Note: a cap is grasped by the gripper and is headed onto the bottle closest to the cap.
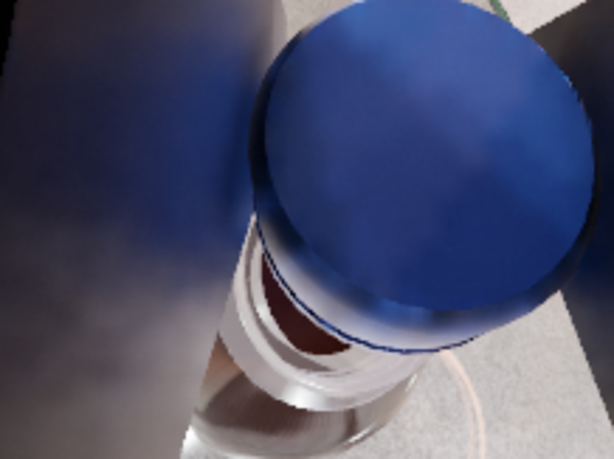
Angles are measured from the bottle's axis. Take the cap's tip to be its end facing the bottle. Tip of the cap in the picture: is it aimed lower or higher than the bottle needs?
lower

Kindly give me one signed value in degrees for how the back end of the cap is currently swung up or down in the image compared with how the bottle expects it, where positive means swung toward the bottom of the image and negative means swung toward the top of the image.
-6°

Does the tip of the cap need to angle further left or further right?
Further left

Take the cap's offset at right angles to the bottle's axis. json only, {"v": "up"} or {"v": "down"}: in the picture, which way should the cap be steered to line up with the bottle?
{"v": "down"}

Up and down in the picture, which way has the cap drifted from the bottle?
Up

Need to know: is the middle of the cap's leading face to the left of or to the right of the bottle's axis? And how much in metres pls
Right, 0.003 m

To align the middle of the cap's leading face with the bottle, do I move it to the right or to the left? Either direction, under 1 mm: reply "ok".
Left

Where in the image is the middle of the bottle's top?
(355, 261)

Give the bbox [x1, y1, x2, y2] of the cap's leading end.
[255, 68, 536, 355]

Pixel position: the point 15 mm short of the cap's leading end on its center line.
(420, 146)

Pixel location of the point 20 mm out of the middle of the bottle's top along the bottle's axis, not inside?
(404, 246)

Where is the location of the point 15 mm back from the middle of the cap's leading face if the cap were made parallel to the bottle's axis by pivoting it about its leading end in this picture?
(442, 164)

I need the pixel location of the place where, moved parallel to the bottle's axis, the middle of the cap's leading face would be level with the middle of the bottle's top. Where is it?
(381, 202)

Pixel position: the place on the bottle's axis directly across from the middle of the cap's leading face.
(368, 257)
